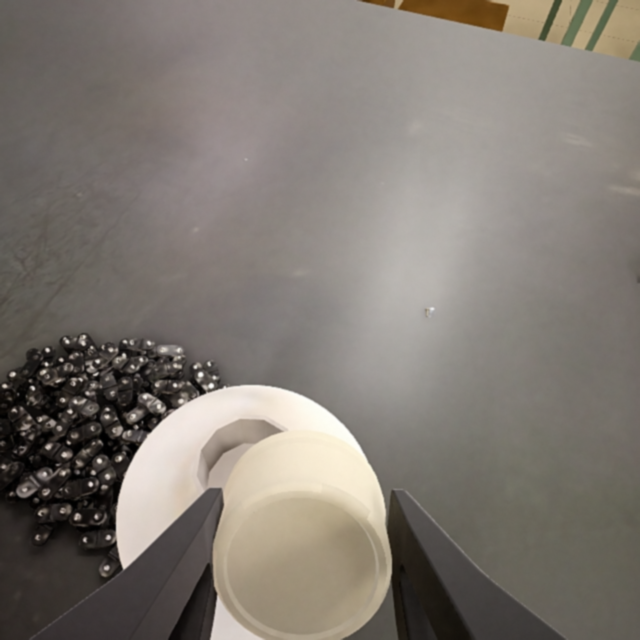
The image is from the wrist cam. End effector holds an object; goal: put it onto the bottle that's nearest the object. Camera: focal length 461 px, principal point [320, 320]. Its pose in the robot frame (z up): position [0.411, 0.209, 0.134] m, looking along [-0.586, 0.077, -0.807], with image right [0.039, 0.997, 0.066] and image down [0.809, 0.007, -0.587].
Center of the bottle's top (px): [247, 463]
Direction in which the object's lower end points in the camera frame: [-0.01, -0.13, 0.99]
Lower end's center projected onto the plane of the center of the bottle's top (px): [301, 519]
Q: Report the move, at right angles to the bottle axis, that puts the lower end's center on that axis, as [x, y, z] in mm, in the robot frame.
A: [-16.0, -16.0, 0.0]
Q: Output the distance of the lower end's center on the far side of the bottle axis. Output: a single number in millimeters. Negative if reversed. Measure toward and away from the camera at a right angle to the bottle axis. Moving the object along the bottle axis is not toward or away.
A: -17
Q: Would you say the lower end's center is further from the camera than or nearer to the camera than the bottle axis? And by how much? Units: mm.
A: Nearer, 17 mm
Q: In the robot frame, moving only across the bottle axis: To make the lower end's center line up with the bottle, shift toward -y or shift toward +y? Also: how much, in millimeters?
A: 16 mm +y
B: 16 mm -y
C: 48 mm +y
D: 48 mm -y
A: B
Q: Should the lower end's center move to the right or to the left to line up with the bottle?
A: Left
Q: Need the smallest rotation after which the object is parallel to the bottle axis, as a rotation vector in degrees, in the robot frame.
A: [-4, -43, 0]
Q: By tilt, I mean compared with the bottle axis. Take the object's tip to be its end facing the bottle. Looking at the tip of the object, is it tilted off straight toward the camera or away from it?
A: Away
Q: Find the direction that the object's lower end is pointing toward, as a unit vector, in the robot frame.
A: [-0.69, 0.06, -0.73]
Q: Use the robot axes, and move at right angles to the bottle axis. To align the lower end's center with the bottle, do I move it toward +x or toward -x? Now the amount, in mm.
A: -x, 16 mm
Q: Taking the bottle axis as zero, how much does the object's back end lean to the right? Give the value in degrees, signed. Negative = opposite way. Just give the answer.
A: -6.4
